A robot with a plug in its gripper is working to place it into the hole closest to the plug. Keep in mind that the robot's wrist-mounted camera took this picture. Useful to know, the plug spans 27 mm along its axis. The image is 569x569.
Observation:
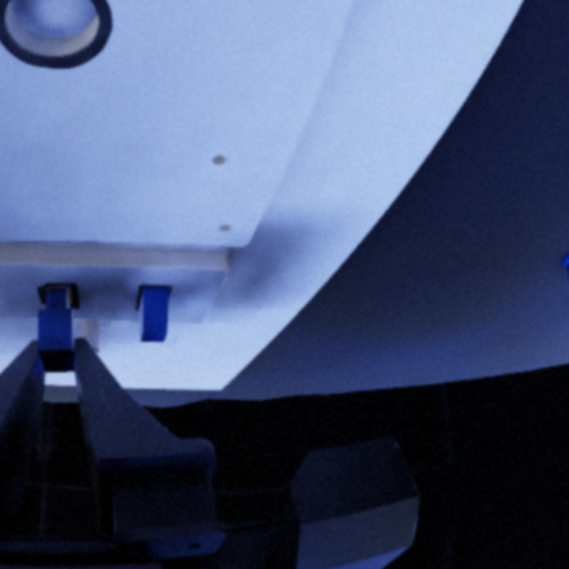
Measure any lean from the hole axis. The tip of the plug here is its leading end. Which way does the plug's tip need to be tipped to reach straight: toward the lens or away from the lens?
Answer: Toward the lens, by 7°.
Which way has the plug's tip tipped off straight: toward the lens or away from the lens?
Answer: Away from the lens, by 7°.
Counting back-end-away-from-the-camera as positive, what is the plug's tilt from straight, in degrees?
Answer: -7 degrees
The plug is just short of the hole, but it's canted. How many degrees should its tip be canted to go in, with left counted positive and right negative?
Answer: -4°
